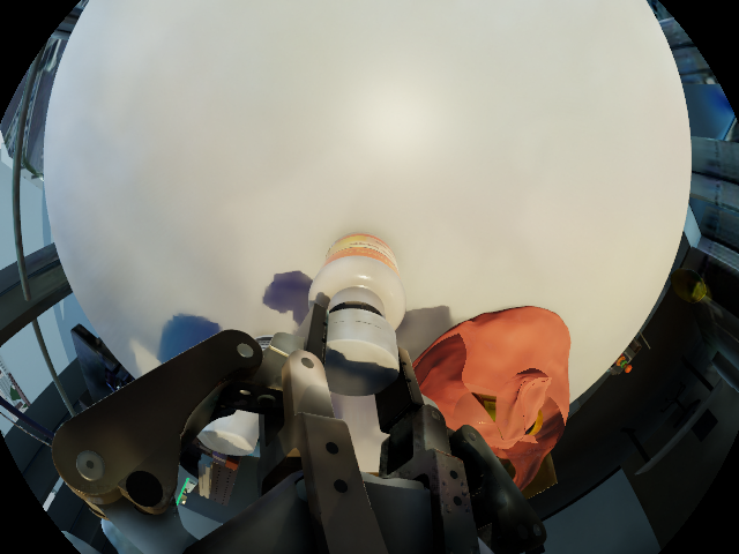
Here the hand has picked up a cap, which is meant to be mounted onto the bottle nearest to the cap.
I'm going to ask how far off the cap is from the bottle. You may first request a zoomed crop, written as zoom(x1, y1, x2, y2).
zoom(310, 250, 430, 370)
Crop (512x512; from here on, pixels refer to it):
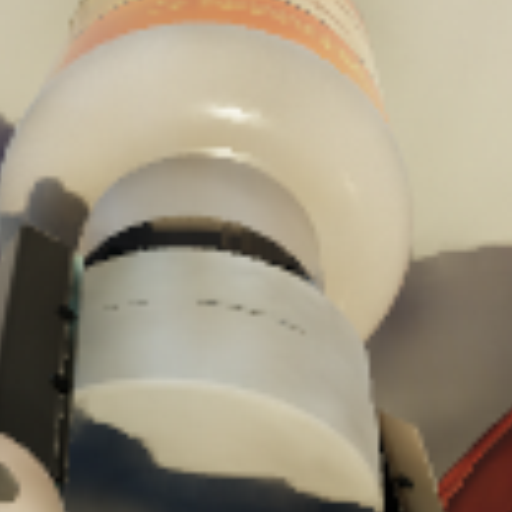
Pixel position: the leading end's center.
(194, 382)
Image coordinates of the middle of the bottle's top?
(192, 335)
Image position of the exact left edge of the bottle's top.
(57, 321)
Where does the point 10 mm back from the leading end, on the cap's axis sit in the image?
(187, 451)
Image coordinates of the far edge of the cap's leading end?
(184, 489)
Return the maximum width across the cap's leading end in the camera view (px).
349
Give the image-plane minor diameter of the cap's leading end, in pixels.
239
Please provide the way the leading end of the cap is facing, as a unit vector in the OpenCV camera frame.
[0.03, -0.55, 0.84]
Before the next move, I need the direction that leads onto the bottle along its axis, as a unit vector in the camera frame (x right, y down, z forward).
[0.00, -0.37, 0.93]
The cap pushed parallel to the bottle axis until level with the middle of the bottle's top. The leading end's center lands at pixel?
(197, 340)
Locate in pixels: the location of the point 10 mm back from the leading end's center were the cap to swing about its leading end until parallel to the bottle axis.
(189, 437)
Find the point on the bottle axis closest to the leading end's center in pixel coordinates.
(188, 377)
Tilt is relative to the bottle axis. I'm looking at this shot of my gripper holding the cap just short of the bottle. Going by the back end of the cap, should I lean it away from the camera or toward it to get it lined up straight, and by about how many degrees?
Toward the camera, 11°
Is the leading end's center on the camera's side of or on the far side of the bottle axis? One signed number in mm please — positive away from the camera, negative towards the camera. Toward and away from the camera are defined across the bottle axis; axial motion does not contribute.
0.6
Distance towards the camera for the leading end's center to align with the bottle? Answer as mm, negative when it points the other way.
0.6
